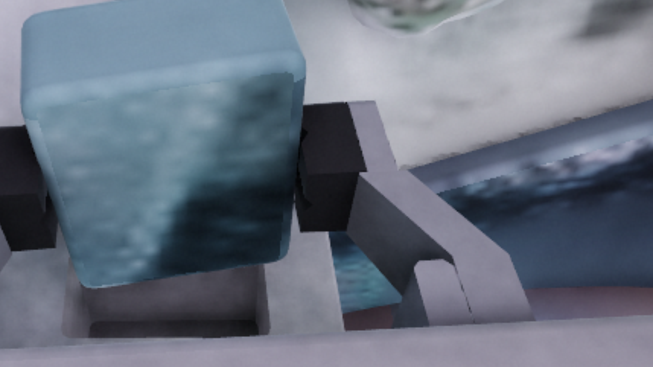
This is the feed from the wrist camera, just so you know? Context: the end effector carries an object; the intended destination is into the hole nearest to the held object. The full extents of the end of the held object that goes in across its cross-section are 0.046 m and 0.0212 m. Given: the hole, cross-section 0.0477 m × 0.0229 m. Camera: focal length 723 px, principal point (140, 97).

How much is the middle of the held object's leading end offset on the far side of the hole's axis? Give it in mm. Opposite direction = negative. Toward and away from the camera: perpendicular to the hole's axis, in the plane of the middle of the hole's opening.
4.5
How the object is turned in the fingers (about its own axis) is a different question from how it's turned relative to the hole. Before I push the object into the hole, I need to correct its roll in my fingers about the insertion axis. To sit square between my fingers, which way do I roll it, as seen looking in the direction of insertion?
Clockwise
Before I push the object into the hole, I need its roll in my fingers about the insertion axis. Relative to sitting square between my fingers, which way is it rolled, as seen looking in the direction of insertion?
Counterclockwise
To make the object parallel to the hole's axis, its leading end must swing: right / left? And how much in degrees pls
1 deg left
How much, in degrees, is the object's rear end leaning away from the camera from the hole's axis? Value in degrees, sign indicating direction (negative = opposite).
-1
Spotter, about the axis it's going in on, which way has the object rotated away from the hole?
Counterclockwise
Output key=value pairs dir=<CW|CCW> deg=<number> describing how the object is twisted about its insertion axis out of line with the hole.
dir=CCW deg=8
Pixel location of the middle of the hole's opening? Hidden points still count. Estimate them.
(164, 291)
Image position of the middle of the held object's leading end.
(178, 237)
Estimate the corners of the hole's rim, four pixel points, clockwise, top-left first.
(69, 250), (262, 247), (271, 337), (59, 338)
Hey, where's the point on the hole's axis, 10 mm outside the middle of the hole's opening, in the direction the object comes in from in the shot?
(161, 269)
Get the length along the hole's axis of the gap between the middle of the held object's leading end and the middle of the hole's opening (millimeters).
15.3
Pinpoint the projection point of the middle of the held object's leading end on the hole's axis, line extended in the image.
(160, 256)
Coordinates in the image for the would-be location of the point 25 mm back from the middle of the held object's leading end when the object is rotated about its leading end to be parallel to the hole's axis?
(172, 168)
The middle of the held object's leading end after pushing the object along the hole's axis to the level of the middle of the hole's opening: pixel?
(181, 272)
